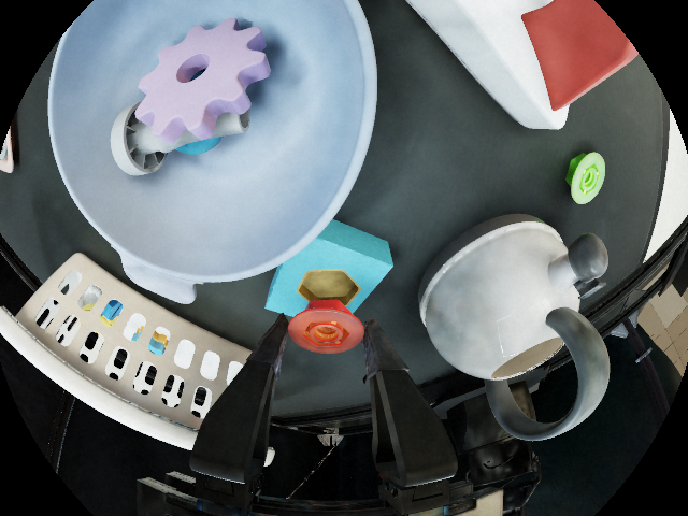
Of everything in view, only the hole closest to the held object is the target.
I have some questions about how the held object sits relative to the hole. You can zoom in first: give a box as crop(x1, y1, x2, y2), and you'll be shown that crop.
crop(280, 260, 400, 380)
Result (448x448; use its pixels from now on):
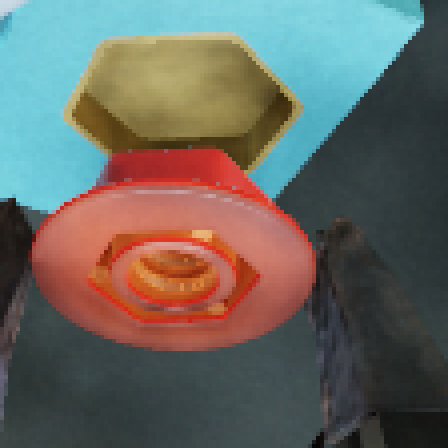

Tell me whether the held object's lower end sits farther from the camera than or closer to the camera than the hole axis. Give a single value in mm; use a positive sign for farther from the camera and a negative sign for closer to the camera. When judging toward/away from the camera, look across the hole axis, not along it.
0

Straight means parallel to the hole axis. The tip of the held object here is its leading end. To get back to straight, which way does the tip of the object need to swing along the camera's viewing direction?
Toward the camera

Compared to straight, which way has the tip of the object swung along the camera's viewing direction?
Away from the camera
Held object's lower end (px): x=176, y=207
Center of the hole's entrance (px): x=182, y=112
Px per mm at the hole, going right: 6.7
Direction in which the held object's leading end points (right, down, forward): [-0.01, -0.60, 0.80]

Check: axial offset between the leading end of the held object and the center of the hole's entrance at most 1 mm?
No
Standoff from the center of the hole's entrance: 17 mm
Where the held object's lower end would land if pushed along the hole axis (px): x=179, y=112
